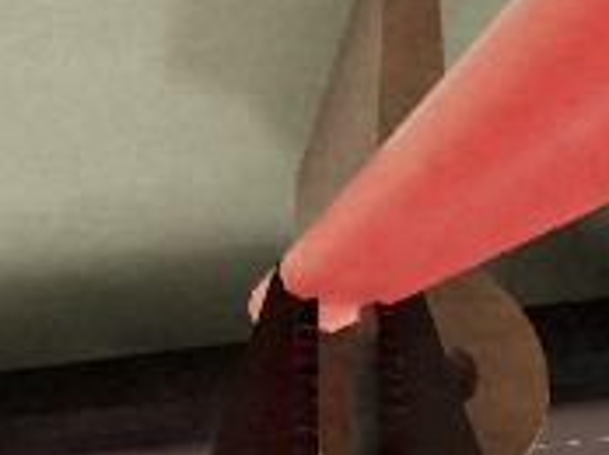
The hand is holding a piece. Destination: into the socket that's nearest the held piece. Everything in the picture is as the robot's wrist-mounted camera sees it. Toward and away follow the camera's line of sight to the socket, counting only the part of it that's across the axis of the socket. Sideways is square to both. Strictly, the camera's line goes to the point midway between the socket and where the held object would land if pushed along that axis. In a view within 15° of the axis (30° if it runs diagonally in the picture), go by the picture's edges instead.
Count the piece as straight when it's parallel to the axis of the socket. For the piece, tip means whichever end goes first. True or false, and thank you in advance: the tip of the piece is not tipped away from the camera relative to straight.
False
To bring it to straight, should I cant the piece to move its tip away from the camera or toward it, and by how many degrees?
Tip toward the camera, 21°
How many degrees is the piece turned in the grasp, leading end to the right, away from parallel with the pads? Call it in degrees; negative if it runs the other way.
1
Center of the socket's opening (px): (416, 372)
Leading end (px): (299, 308)
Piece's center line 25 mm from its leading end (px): (334, 283)
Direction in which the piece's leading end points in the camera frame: [-0.06, 0.15, 0.99]
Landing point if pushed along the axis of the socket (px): (296, 317)
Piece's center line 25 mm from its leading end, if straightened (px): (370, 120)
